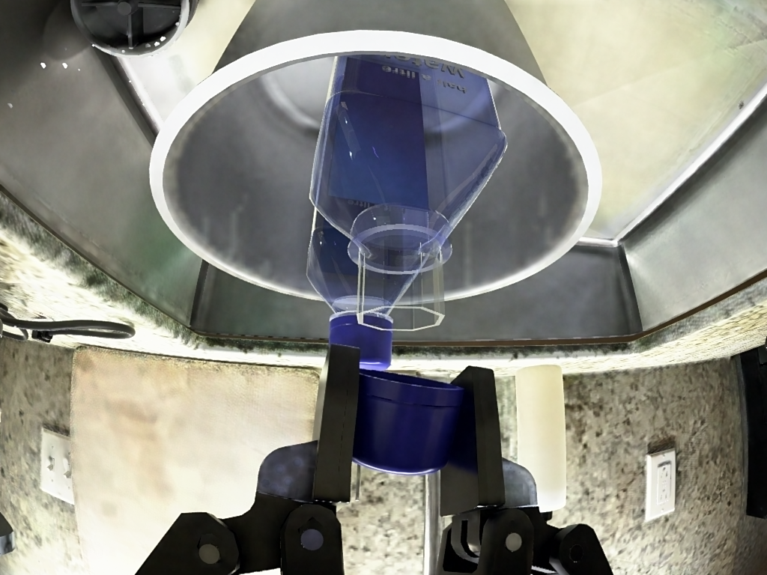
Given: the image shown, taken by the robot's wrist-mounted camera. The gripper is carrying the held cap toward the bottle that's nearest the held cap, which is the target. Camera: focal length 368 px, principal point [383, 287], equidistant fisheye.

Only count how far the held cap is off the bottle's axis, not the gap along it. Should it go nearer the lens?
No
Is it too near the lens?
Yes
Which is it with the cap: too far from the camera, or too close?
Too close to the camera, 3.7 mm.
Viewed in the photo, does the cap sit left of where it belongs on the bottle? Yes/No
No
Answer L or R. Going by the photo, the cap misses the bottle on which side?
R
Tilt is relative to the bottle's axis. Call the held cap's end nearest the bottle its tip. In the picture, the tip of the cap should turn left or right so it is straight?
left
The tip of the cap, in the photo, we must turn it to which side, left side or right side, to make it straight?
left
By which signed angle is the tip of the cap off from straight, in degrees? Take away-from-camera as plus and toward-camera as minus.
-12°
